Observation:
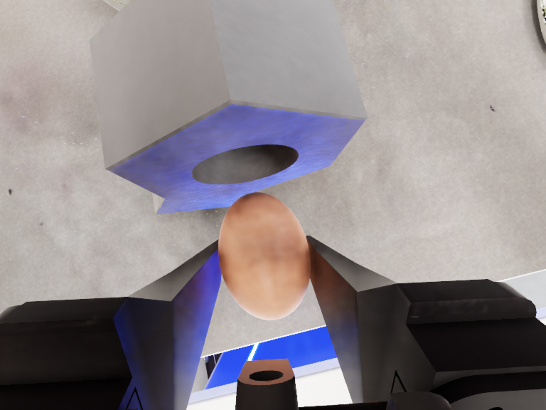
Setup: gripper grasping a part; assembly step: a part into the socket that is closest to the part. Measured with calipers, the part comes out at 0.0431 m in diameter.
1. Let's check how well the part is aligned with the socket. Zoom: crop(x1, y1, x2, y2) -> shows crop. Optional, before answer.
crop(60, 40, 390, 370)
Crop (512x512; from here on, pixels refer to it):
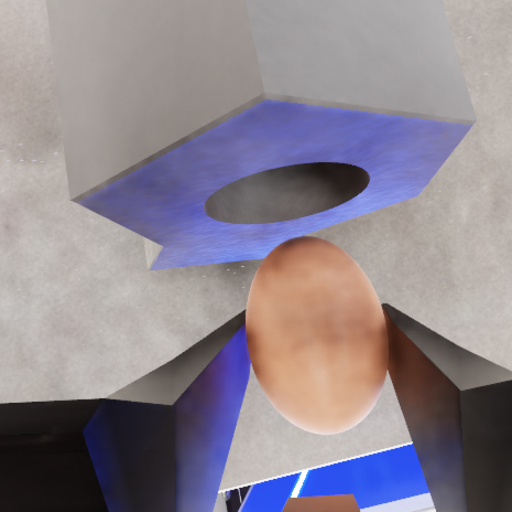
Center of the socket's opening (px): (289, 198)
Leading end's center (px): (296, 237)
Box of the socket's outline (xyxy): [203, 162, 369, 224]
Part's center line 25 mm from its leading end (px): (313, 315)
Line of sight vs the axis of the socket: 72 degrees
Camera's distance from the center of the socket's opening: 12.2 cm
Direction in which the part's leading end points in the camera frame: [-0.21, -0.98, -0.03]
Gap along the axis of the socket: 10 mm
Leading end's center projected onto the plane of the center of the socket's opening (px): (289, 205)
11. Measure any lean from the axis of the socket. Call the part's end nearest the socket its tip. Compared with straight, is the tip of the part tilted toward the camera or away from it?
The tip is tilted 11° toward the camera.
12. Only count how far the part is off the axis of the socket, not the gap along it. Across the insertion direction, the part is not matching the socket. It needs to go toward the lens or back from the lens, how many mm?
Toward the lens, 7 mm.
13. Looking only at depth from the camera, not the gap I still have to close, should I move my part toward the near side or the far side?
Toward the near side.
